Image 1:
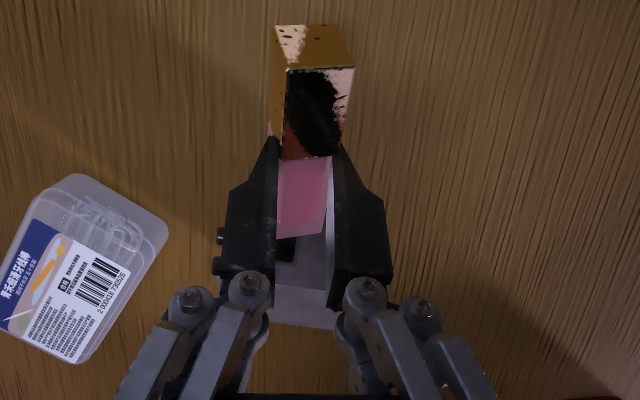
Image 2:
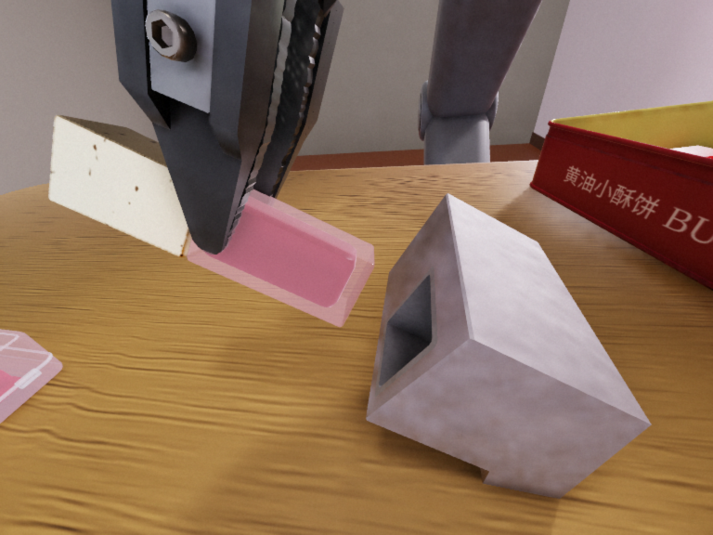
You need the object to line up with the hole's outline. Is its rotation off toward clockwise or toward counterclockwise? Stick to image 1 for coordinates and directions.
It's off toward counterclockwise.

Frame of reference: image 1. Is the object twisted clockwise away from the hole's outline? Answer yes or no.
No

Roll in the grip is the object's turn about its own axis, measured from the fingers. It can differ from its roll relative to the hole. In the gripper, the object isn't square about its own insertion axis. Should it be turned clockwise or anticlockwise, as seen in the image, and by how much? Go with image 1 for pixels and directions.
clockwise, 13°

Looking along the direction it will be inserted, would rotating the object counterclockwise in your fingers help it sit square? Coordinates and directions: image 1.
No

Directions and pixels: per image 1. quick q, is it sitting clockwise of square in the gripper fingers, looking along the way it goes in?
no

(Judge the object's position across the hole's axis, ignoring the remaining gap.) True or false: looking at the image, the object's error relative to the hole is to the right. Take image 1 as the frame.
True

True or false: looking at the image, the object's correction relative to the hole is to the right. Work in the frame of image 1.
False
